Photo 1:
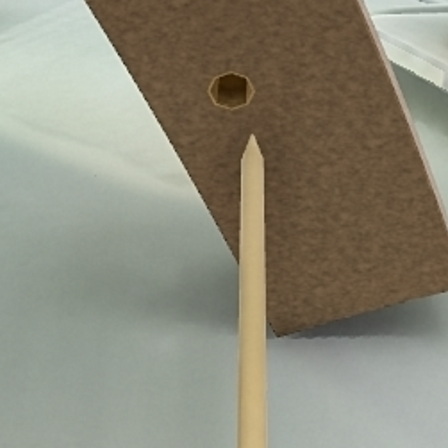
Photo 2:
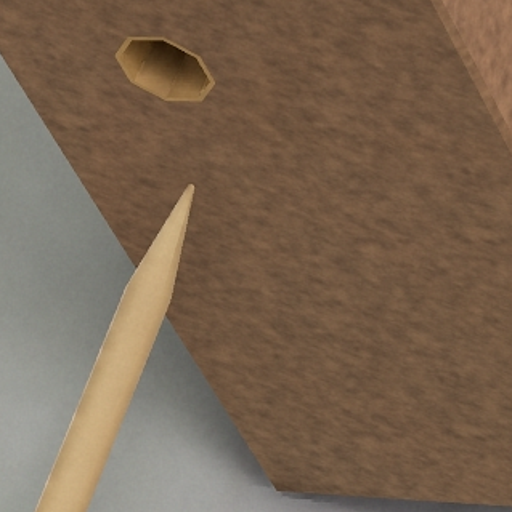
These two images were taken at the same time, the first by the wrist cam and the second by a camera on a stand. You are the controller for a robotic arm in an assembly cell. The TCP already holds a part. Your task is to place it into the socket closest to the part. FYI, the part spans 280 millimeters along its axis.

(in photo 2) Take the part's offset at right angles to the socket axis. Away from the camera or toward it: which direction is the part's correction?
Toward the camera.
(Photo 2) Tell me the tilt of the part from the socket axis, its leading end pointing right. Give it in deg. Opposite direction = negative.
-1.5
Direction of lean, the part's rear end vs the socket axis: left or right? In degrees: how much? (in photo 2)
right, 1.5°
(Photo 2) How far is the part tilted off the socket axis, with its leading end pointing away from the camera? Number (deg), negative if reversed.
-3.9
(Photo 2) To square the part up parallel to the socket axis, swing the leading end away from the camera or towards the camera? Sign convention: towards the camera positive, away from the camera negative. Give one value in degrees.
-3.9
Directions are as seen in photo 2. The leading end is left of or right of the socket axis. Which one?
right
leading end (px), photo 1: [252, 135]
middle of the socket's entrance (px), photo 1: [231, 90]
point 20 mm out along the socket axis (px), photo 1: [228, 122]
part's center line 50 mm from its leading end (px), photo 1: [252, 252]
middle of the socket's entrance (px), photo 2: [164, 69]
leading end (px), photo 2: [191, 186]
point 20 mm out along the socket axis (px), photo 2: [88, 239]
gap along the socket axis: 5.7 mm
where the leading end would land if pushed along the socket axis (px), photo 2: [212, 138]
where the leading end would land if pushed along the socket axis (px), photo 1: [252, 126]
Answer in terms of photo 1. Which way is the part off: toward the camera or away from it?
Away from the camera, 8.8 mm.
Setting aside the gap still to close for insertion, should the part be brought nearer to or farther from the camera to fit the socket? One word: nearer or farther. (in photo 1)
nearer
